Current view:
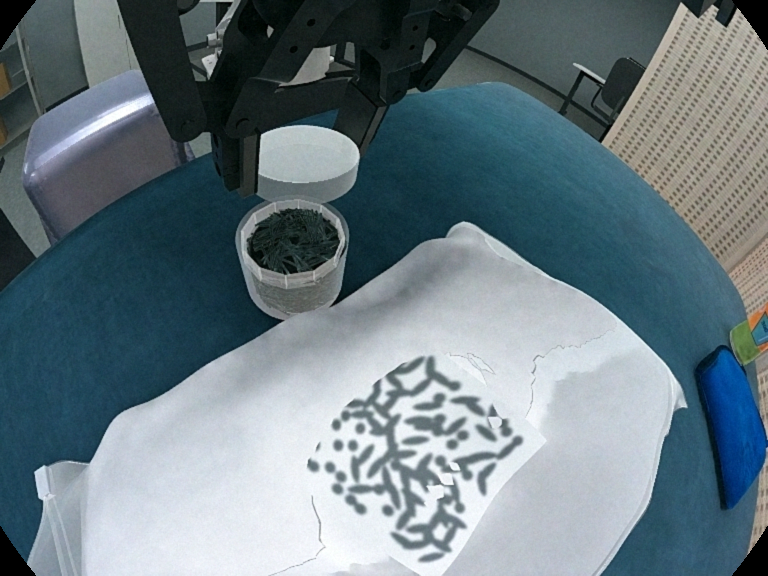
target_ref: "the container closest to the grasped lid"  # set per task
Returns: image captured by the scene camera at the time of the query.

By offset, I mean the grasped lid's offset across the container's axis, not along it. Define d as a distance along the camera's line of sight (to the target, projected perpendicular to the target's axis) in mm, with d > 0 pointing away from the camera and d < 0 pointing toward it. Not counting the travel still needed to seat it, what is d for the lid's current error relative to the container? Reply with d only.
30.3
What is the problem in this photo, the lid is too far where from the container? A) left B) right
B
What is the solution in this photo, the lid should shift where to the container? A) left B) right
A
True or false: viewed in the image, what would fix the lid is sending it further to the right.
False
